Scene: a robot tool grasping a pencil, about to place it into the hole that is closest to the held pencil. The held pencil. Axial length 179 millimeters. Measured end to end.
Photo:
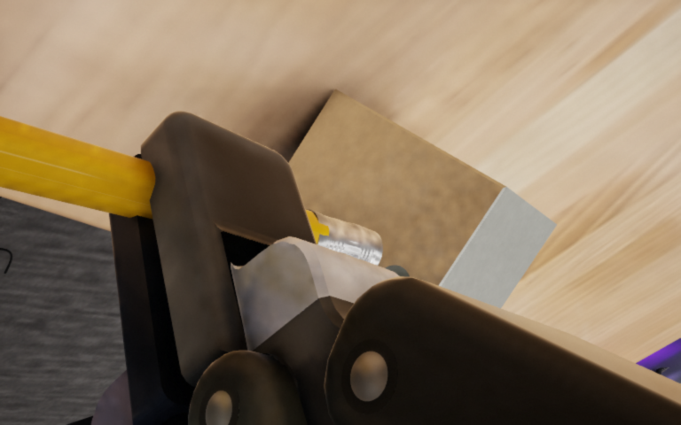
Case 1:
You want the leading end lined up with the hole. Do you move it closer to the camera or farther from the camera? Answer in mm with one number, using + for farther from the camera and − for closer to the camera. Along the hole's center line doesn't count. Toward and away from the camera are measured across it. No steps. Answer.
+19.7
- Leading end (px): [366, 251]
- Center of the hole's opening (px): [390, 287]
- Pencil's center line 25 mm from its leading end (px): [258, 222]
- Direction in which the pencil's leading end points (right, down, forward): [0.66, 0.21, 0.73]
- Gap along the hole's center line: 34.6 mm
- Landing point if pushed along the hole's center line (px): [469, 302]
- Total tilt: 7°
